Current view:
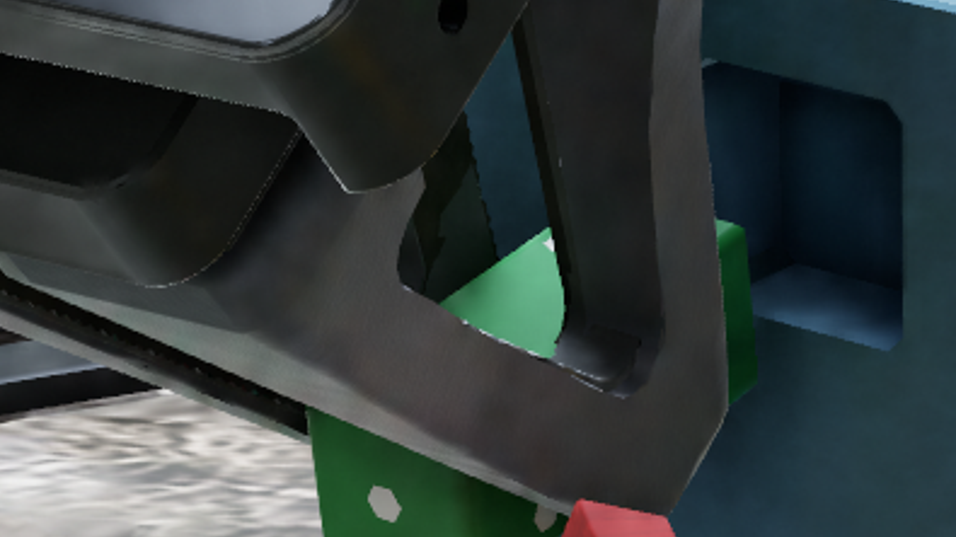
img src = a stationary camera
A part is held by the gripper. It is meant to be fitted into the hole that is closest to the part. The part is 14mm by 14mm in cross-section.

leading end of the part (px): (682, 285)
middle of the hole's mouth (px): (796, 204)
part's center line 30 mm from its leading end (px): (436, 465)
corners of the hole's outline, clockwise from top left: (691, 54), (901, 104), (903, 355), (696, 299)
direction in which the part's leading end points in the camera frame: [0.55, -0.42, 0.73]
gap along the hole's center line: 3 mm
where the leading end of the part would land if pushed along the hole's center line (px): (705, 274)
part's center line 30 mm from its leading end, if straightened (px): (413, 409)

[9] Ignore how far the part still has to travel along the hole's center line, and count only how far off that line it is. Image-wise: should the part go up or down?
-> Up

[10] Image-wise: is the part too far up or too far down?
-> Too far down

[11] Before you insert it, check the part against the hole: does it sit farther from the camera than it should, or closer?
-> Farther

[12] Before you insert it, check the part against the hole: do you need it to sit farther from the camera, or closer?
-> Closer

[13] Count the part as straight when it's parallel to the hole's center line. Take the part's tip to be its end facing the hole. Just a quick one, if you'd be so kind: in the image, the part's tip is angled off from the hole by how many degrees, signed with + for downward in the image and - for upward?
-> -8.2°

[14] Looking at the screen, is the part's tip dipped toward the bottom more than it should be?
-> No
